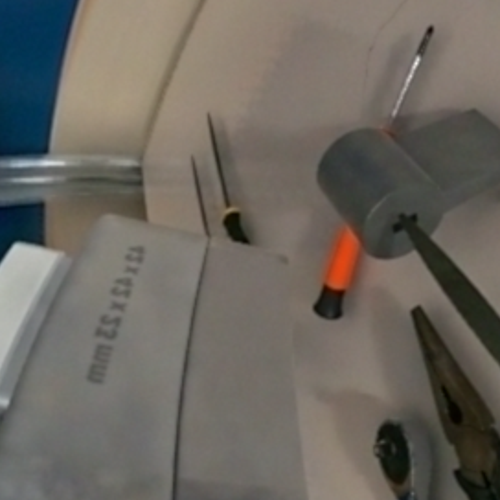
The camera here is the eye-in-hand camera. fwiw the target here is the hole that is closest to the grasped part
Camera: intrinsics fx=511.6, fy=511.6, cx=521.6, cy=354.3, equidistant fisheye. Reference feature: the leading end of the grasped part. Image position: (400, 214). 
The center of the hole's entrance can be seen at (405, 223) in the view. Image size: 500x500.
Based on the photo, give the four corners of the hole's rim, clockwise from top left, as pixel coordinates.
(391, 224), (417, 211), (418, 222), (393, 235)
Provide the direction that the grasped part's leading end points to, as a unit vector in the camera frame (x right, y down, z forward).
[-0.56, -0.71, 0.43]
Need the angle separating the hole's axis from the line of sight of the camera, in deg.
51.7°
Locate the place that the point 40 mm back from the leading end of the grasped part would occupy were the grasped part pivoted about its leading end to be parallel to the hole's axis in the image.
(479, 307)
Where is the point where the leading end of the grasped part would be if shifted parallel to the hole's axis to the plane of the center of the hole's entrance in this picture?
(393, 207)
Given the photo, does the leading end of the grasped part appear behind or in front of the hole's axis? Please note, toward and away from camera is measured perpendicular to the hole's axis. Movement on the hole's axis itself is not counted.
In front
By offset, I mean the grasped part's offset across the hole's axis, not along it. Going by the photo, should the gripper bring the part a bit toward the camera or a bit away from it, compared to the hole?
A bit away from the camera, 10 mm.
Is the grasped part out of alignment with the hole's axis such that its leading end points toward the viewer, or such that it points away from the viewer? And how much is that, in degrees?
Away, 6.8°
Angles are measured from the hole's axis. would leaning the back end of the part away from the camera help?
yes
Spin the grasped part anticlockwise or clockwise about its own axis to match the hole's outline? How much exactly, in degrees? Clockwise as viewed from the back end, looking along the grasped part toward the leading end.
Hard to tell from this view: probably between 13.0° clockwise and 22.0° anticlockwise. A closer look or another angle would help.
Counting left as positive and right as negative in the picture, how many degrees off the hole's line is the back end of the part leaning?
1.7°
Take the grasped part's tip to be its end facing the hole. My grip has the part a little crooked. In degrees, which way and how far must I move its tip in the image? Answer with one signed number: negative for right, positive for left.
1.7°
